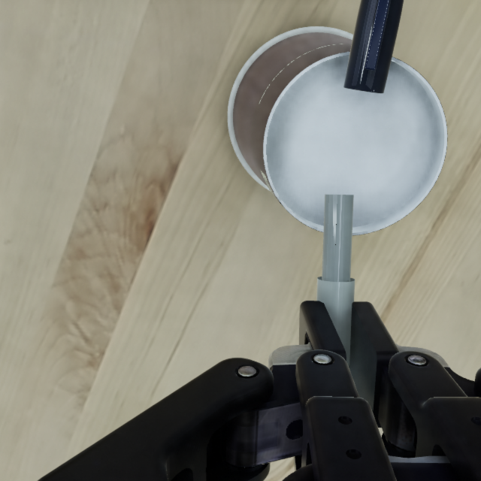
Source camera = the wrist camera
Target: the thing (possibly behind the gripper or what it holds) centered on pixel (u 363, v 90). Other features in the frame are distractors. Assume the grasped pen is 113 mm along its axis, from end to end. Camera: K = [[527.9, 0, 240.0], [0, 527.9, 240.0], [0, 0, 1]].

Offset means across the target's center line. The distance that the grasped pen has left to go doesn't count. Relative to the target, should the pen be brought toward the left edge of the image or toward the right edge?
It should be brought toward the right edge.

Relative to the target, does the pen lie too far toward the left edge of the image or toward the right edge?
It lies too far toward the left edge.

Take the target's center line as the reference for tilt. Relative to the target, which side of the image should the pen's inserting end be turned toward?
Right

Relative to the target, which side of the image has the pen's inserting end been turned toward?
Left

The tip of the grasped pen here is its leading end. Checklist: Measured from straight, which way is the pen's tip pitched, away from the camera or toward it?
The tip is pitched 11° away from the camera.

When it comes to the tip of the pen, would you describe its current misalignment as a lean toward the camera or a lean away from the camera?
Away

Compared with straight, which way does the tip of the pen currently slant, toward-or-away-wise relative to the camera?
Away from the camera
